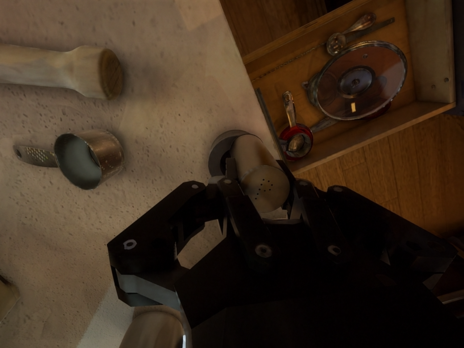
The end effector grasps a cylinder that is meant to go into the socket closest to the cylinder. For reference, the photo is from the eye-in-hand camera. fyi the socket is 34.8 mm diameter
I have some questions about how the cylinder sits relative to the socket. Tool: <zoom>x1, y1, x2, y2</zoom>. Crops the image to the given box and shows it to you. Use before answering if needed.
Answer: <zoom>210, 90, 340, 220</zoom>
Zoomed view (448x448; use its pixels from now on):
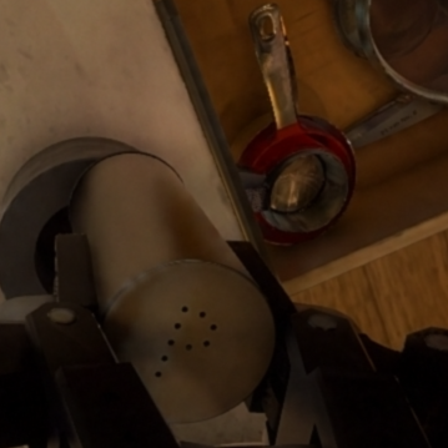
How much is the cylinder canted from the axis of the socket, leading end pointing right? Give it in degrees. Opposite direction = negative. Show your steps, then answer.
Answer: Leading end at (128, 210)
50 mm back along its center line: (157, 279)
If it were straight, that would be at (155, 280)
The difference has a component of 2.7 px right
At about 4.77 px/mm, that's 2.7 / 4.77 = 0.6 mm
Its rear end leans asin(0.6 / 50) = 1° that way, so its leading end points left
So: -1
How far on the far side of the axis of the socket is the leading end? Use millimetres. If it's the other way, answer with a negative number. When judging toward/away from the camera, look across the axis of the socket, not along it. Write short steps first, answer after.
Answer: Leading end at (128, 210), socket at (95, 258)
Gap along the axis ≈ 2.4 mm
Pushed straight in, it lands at (127, 207)
Its miss has a component of 39.3 px toward the camera
Scale that way ≈ 3.4 px/mm
Offset = 39.3 / 3.4 = 11.6 mm
So: -11.6
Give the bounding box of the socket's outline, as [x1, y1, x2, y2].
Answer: [34, 198, 156, 314]
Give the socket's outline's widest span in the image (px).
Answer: 122 px
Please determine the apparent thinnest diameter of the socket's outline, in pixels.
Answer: 114 px
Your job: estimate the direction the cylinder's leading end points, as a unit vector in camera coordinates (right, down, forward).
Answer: [-0.06, -0.39, 0.92]
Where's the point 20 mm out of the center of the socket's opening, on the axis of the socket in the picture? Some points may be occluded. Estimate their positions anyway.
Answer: (101, 285)
